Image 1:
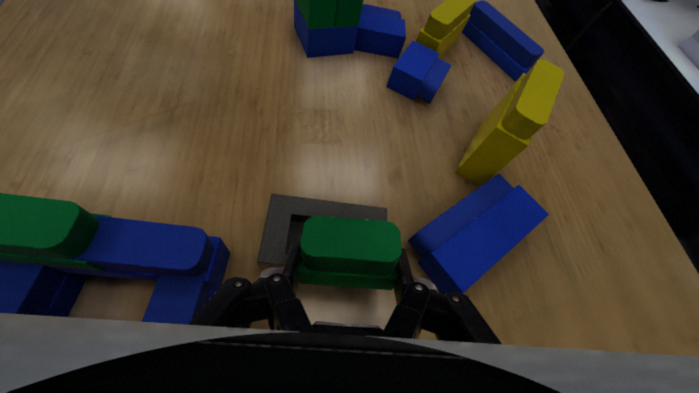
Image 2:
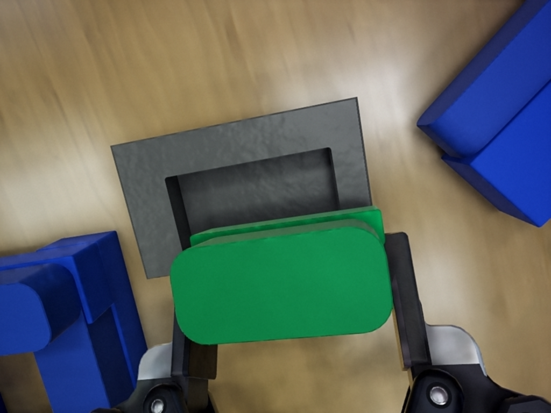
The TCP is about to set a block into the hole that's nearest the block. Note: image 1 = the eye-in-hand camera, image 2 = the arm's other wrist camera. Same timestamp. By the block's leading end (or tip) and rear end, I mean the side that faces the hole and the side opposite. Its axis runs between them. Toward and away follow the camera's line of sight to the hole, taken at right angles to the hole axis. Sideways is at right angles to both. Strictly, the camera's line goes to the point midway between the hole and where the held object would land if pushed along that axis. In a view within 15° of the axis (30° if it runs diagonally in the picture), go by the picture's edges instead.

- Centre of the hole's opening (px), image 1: [330, 238]
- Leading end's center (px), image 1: [347, 265]
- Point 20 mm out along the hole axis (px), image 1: [334, 229]
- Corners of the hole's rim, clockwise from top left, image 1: [291, 213], [372, 223], [371, 264], [284, 255]
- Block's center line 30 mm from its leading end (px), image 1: [350, 245]
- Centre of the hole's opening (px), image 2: [253, 204]
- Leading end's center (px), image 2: [295, 258]
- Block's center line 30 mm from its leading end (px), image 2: [281, 279]
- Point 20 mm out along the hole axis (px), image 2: [246, 216]
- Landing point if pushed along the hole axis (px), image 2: [295, 251]
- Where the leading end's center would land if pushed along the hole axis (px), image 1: [345, 268]
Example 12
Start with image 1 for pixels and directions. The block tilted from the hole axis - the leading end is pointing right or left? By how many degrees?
Right, 9°
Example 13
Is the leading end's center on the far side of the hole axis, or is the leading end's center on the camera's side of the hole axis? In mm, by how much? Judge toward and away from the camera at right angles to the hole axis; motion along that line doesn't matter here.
Camera's side, 16.0 mm
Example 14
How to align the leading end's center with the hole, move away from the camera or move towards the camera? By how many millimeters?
Away, 16.0 mm
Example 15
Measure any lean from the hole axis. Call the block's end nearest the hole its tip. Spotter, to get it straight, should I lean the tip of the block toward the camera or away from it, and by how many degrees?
Away from the camera, 7°
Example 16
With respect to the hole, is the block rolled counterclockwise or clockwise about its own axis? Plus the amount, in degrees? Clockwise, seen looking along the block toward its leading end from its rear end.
0°
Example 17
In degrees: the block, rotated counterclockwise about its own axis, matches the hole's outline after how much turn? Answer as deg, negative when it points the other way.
0
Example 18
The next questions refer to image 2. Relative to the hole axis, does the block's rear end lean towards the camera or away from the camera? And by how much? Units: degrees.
Towards, 6°
